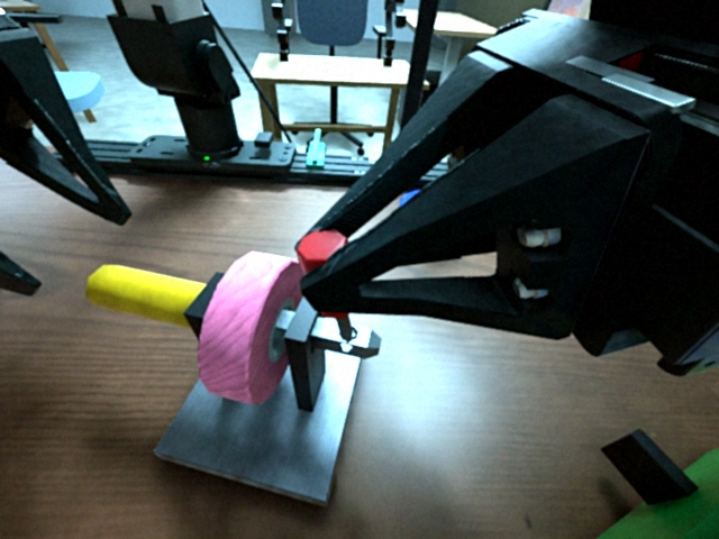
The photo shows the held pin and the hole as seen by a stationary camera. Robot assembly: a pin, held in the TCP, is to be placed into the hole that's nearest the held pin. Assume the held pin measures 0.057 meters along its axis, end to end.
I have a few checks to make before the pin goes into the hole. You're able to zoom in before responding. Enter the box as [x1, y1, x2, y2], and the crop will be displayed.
[260, 290, 380, 410]
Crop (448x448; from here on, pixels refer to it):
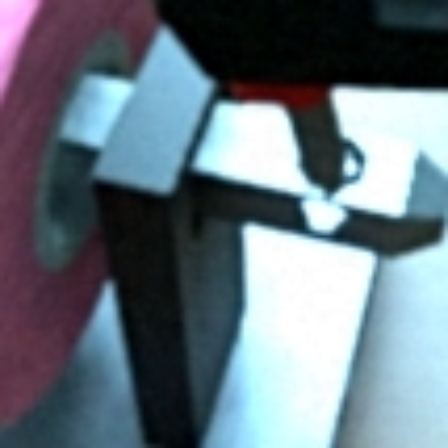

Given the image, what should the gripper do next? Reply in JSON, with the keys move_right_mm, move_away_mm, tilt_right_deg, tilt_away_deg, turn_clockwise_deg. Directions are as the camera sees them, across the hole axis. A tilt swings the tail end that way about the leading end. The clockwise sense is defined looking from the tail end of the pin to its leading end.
{"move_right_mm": -0.4, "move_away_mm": 8.8, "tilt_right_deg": 11, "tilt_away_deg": 2, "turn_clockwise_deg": 0}
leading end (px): [332, 189]
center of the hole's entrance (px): [331, 162]
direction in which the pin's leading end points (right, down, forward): [0.12, 0.69, 0.72]
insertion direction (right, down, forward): [-0.07, 0.71, 0.70]
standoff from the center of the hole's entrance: 7.8 mm
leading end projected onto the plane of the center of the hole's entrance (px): [329, 224]
